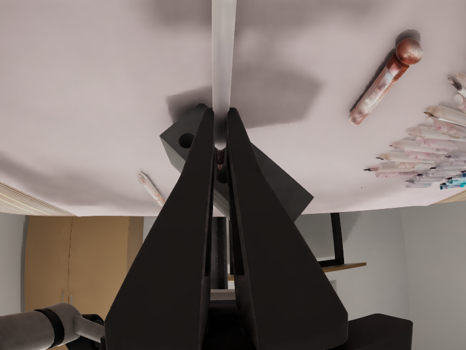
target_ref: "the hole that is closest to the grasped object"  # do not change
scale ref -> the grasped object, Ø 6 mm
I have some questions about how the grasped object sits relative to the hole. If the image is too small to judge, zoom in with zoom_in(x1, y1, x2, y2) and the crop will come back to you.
zoom_in(160, 100, 260, 200)
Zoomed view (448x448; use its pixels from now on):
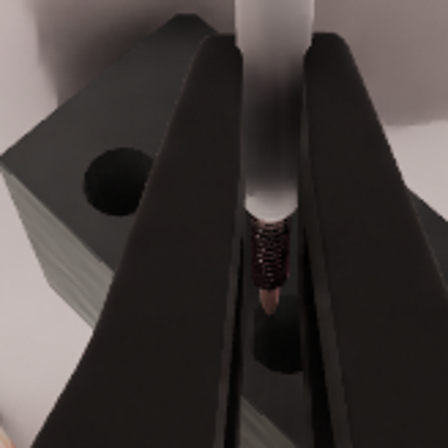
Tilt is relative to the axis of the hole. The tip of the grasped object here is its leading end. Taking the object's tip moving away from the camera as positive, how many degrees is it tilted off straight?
-7°
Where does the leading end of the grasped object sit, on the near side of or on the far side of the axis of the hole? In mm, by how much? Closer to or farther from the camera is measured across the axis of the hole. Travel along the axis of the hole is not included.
Near side, 2.2 mm
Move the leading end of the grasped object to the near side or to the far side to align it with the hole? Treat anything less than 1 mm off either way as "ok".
Far side
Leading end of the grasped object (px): [269, 312]
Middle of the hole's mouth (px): [288, 333]
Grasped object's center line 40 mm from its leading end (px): [273, 77]
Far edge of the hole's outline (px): [290, 294]
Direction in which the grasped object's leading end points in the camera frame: [-0.05, 0.46, 0.88]
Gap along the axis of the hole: 12.1 mm
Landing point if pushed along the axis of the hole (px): [268, 349]
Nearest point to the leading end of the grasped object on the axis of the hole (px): [291, 295]
